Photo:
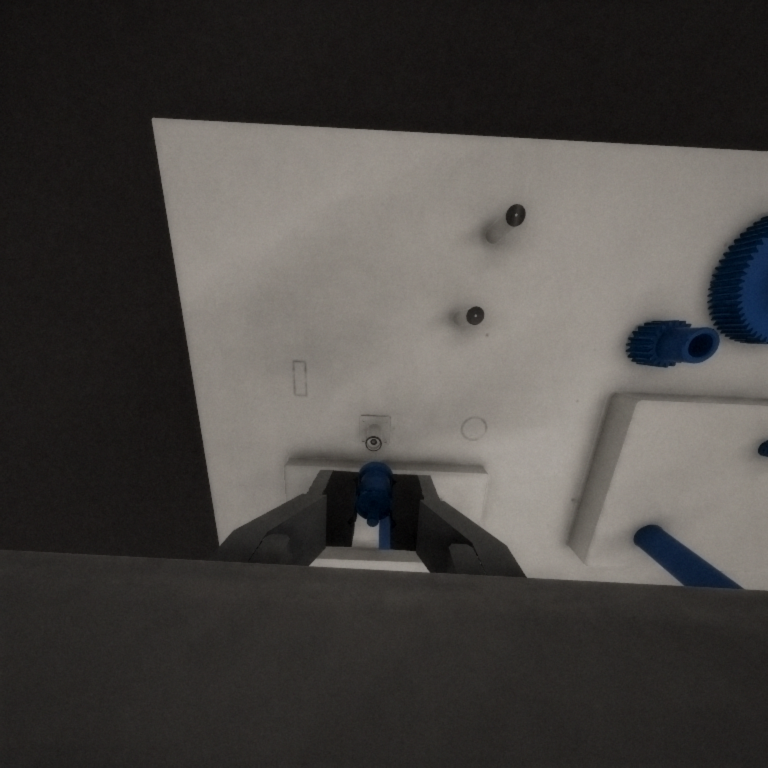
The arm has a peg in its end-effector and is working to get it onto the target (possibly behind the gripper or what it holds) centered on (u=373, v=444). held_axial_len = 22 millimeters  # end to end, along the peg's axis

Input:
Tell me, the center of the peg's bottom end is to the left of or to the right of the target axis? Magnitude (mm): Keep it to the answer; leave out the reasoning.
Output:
Right, 2.1 mm
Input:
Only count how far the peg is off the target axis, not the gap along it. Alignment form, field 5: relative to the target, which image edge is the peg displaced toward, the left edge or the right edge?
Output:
Right edge
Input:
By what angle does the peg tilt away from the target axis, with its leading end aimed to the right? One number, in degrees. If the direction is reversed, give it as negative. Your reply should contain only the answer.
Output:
1
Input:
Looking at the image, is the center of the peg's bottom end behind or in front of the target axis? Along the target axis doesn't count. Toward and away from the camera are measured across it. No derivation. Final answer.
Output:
Behind
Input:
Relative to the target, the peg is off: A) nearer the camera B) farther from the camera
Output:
B
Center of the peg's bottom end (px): (375, 476)
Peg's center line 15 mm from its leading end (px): (373, 504)
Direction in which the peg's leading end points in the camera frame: [0.01, -0.23, 0.97]
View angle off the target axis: 29°
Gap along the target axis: 22.6 mm
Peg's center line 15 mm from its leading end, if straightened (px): (374, 504)
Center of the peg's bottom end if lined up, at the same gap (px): (370, 471)
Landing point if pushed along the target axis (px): (377, 448)
